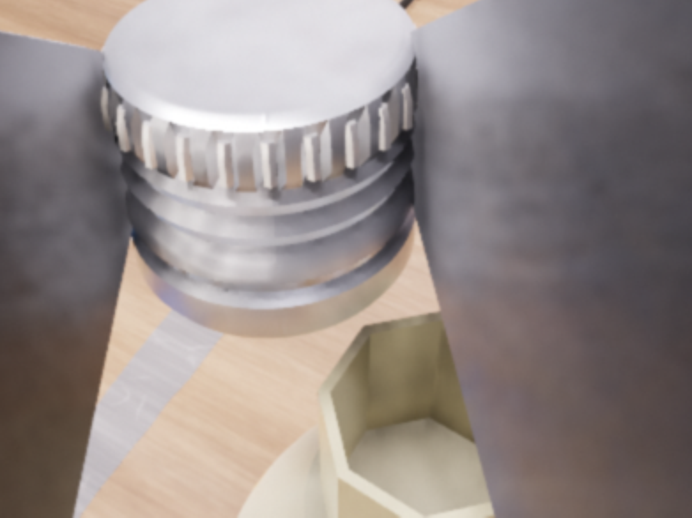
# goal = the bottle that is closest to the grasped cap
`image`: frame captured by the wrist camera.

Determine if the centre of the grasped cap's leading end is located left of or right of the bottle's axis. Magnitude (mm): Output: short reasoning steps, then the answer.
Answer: Bottom at [276, 235], bottle at [434, 410]
Gap along the axis ≈ 14.0 mm
Pushed straight on, it lands at [281, 303]
Its miss has a component of 155.3 px left
Scale that way ≈ 8.01 px/mm
Offset = 155.3 / 8.01 = 19.4 mm
Answer: left, 19.4 mm

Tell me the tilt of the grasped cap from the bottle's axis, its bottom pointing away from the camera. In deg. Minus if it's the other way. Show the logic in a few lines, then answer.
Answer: If it were straight, the grasped cap would be seen about 39° from end-on
It's seen about 47° from end-on
Its top leans 47 - 39 = 8° away from the camera, so its bottom points towards the camera
Answer: -8

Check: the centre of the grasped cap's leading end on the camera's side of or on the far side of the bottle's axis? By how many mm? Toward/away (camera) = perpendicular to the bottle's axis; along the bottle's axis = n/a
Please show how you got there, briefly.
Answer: Bottom at [276, 235], bottle at [434, 410]
Gap along the axis ≈ 14.0 mm
Pushed straight on, it lands at [281, 303]
Its miss has a component of 100.8 px away from the camera
Scale that way ≈ 7.1 px/mm
Offset = 100.8 / 7.1 = 14.2 mm
Answer: far side, 14.2 mm
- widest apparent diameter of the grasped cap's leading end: 276 px
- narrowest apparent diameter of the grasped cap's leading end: 192 px
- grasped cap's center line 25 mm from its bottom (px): [261, 60]
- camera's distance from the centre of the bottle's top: 11.0 cm
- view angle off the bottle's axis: 29°
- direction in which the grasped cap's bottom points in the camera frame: [0.04, 0.83, 0.56]
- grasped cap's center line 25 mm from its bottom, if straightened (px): [264, 79]
